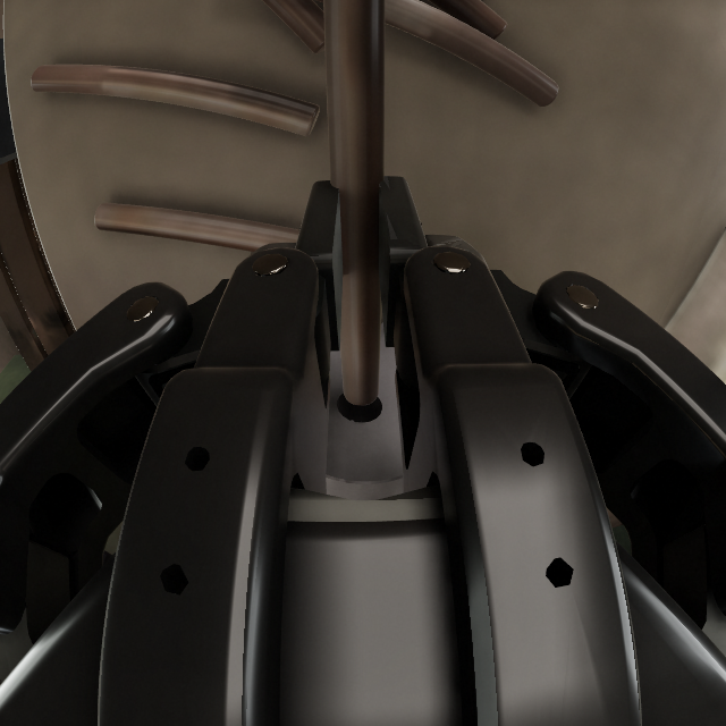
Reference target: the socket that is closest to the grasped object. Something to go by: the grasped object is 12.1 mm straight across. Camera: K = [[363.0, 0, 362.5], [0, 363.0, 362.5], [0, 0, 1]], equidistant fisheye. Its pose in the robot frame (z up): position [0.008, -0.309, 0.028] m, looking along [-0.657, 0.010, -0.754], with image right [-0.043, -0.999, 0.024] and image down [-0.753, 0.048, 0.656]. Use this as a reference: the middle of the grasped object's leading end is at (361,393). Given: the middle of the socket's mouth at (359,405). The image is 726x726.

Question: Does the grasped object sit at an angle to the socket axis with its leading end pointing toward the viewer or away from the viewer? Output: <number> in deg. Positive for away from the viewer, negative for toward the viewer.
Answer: +3.5
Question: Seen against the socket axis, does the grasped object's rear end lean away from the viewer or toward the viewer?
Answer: toward
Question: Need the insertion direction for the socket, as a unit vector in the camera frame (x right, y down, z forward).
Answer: [-0.11, 0.75, 0.65]
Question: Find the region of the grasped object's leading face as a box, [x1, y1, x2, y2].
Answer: [343, 380, 378, 406]
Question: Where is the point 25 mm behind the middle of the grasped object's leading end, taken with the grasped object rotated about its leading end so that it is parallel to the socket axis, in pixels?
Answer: (370,335)
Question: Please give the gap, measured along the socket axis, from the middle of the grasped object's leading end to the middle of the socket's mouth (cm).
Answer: 0.42
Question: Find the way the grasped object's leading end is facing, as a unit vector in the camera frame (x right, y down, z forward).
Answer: [0.01, 0.72, 0.69]
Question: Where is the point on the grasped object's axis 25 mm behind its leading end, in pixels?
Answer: (360,337)
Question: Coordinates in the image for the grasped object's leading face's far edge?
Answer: (363,380)
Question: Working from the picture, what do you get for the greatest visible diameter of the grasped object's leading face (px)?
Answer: 35
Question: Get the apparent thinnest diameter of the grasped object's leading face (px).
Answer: 26
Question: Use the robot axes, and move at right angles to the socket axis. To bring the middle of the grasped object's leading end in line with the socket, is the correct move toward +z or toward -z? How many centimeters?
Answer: 0.16 cm +z
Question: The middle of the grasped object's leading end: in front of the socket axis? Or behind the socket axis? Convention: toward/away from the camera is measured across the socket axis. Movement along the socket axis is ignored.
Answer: behind
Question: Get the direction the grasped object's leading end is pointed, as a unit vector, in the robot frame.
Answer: [-1.00, 0.03, -0.05]
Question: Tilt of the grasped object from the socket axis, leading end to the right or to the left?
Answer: right
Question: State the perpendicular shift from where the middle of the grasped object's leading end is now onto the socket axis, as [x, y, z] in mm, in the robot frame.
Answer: [0.0, 0.1, 1.6]
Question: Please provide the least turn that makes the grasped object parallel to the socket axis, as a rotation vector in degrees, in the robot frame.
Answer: [0, 3, -7]
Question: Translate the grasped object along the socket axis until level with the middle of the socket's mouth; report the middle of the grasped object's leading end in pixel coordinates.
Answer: (359,401)
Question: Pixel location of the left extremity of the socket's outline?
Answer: (337,401)
